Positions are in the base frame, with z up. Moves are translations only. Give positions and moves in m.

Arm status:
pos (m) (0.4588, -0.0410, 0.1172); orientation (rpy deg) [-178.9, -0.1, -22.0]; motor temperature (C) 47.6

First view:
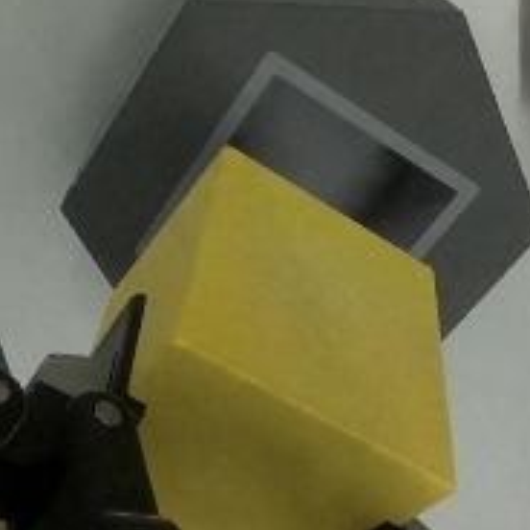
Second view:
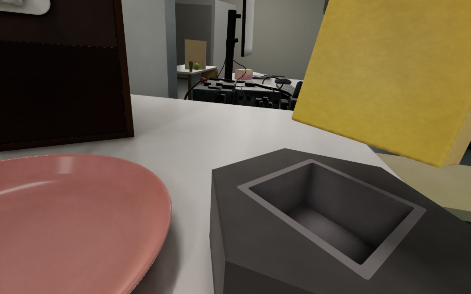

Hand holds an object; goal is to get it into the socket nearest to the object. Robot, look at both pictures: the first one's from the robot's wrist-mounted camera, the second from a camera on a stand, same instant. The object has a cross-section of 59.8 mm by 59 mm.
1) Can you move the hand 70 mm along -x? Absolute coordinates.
(0.3888, -0.0410, 0.1172)

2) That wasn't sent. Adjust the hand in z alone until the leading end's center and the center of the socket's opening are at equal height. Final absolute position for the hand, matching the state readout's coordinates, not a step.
(0.4588, -0.0410, 0.0812)

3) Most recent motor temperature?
47.6 C
